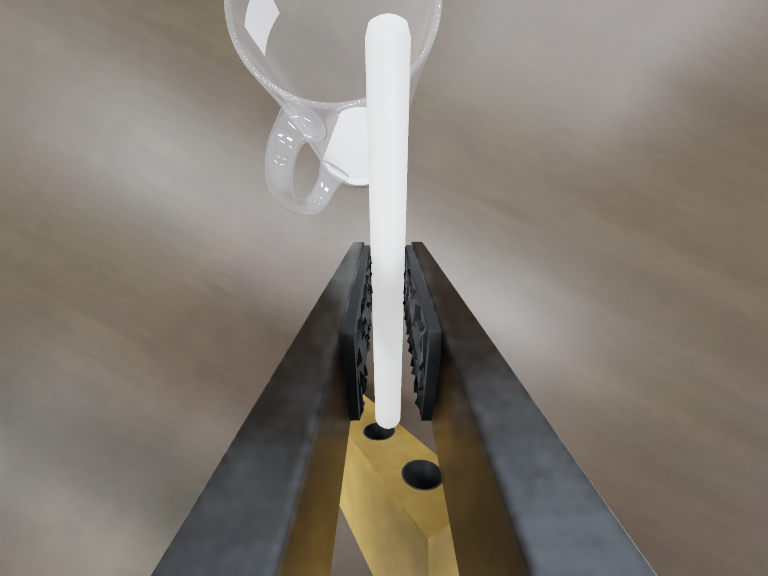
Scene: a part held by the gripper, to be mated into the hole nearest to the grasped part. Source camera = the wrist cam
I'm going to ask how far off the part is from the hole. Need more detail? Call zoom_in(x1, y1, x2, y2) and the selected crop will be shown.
zoom_in(320, 320, 480, 480)
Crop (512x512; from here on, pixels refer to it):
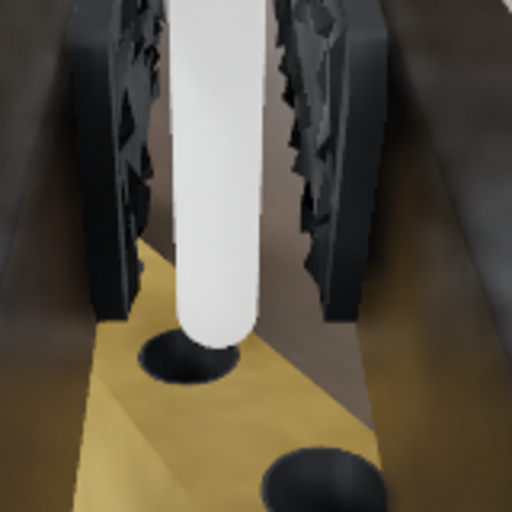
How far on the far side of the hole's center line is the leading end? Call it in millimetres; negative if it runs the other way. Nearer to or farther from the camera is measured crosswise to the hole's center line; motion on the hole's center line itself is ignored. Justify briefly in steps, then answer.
Leading end at (217, 314), hole at (188, 354)
Gap along the axis ≈ 4.5 mm
Pushed straight in, it lands at (217, 345)
Its miss has a component of 8.4 px away from the camera
Scale that way ≈ 3.95 px/mm
Offset = 8.4 / 3.95 = 2.1 mm
=> 2.1
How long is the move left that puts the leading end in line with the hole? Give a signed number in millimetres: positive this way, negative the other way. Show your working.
Leading end at (217, 314), hole at (188, 354)
Gap along the axis ≈ 4.5 mm
Pushed straight in, it lands at (217, 345)
Its miss has a component of 28.8 px right
Scale that way ≈ 6.98 px/mm
Offset = 28.8 / 6.98 = 4.1 mm
=> 4.1
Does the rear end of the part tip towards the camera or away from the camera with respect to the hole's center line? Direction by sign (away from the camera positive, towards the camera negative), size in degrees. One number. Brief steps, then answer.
If it were straight, the part would be seen about 62° from end-on
It's seen about 37° from end-on
Its rear end leans 62 - 37 = 25° towards the camera, so its leading end points away from the camera
=> -25
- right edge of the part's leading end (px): (256, 313)
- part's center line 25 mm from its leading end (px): (217, 184)
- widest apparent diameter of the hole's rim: 93 px
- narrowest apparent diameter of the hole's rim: 53 px
